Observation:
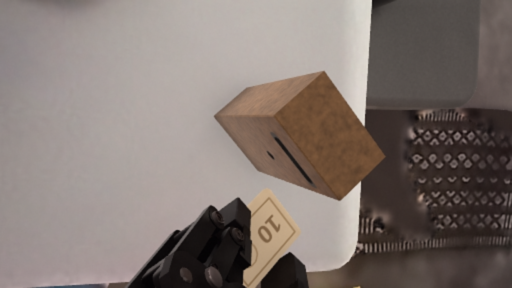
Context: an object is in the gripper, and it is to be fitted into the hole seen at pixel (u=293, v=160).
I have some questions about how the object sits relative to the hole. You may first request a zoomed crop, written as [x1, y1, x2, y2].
[210, 80, 390, 260]
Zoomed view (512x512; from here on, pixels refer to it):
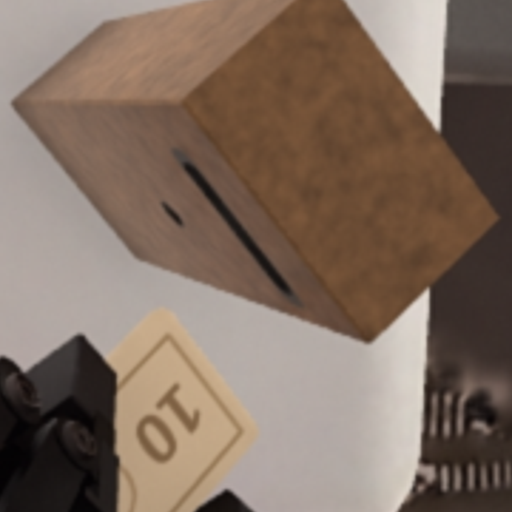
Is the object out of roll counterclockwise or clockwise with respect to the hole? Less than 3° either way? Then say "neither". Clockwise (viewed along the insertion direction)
neither
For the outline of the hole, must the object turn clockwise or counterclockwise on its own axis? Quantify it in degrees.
1° clockwise
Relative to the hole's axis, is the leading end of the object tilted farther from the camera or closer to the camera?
farther
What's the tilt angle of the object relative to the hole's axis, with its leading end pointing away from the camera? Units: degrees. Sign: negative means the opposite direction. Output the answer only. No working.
16
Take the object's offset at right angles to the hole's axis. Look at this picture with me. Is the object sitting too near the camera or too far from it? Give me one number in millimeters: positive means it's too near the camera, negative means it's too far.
-7.2 mm
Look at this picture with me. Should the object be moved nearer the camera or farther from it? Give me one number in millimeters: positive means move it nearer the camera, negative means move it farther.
+7.2 mm
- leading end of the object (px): (211, 368)
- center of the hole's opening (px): (238, 229)
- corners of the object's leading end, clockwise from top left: (154, 304), (170, 302), (267, 430), (249, 430)
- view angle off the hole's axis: 76°
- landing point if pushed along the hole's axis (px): (286, 296)
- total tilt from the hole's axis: 17°
